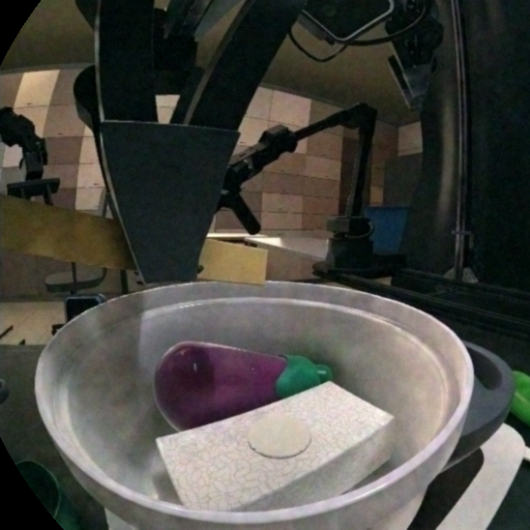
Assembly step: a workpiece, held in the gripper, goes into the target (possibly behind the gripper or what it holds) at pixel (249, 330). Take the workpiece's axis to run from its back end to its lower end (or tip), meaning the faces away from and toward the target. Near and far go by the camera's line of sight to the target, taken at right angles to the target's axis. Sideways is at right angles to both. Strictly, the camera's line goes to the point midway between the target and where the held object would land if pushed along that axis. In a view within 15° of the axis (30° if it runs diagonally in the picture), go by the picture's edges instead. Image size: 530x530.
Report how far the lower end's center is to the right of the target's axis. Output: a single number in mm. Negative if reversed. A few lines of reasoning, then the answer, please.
Lower end at [118, 267], target at [249, 330]
Gap along the axis ≈ 18.5 mm
Pushed straight in, it lands at [128, 341]
Its miss has a component of 123.6 px left
Scale that way ≈ 3.62 px/mm
Offset = 123.6 / 3.62 = 34.1 mm
So: -34.1
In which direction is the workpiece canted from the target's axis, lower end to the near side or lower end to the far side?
Near side
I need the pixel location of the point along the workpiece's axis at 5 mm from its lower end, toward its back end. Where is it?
[120, 246]
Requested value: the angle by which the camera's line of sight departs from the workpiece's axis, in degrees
89
